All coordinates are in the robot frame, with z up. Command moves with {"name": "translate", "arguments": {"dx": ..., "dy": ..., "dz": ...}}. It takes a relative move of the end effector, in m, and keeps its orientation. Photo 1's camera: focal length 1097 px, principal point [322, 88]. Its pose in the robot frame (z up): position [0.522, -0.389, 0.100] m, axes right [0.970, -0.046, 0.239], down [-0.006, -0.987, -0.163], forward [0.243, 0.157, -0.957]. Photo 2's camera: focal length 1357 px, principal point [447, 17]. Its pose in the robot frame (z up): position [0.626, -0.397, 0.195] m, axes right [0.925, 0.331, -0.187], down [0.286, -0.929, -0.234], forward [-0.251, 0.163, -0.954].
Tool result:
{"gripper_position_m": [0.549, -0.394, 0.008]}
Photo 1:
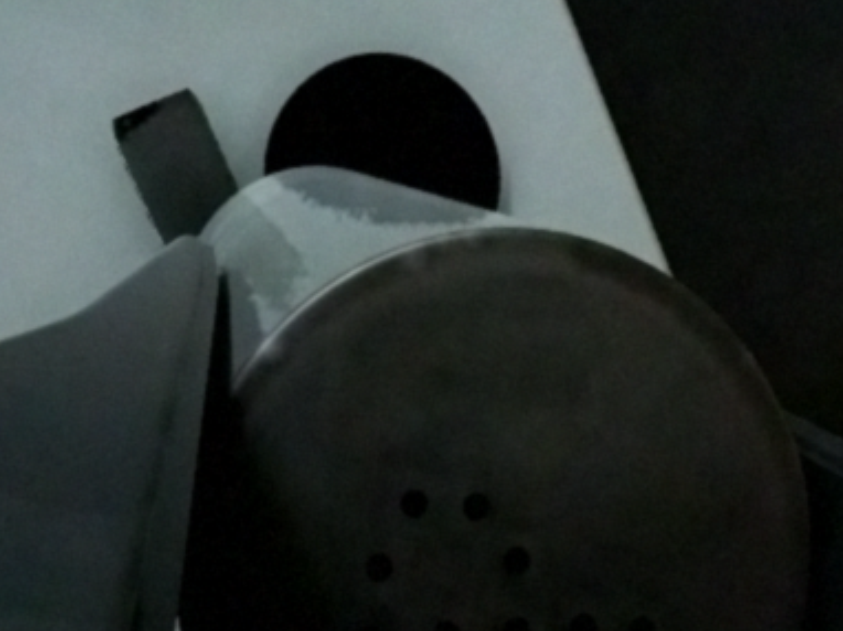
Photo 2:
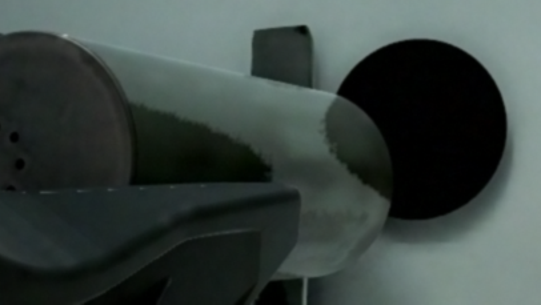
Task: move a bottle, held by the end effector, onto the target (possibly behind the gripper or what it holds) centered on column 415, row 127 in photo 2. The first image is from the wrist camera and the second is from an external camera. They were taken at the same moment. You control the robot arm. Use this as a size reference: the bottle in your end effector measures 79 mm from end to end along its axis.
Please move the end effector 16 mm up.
{"name": "translate", "arguments": {"dx": 0.000, "dy": 0.000, "dz": 0.016}}
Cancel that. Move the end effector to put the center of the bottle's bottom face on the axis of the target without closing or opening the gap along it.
{"name": "translate", "arguments": {"dx": 0.013, "dy": 0.016, "dz": 0.000}}
